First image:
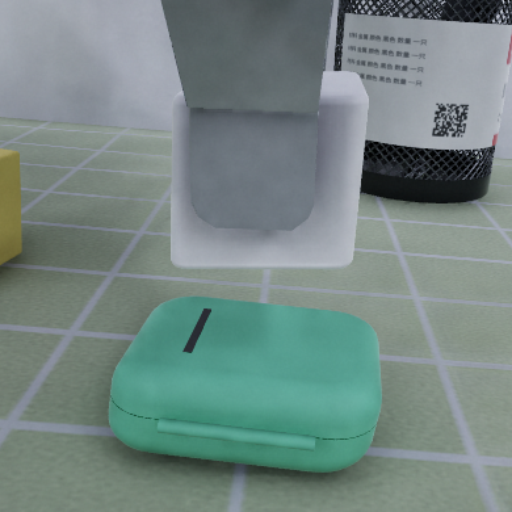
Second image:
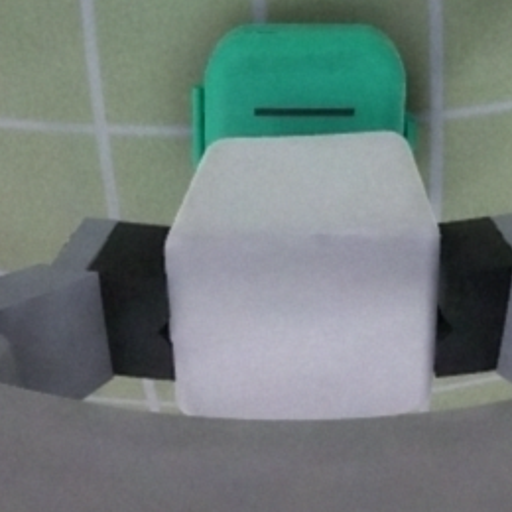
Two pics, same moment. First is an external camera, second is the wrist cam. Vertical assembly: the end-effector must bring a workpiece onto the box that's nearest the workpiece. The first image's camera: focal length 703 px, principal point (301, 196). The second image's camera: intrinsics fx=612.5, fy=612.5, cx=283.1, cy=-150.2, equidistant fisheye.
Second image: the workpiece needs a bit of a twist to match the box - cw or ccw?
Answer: cw
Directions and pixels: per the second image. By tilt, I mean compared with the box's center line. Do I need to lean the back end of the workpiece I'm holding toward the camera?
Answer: No.
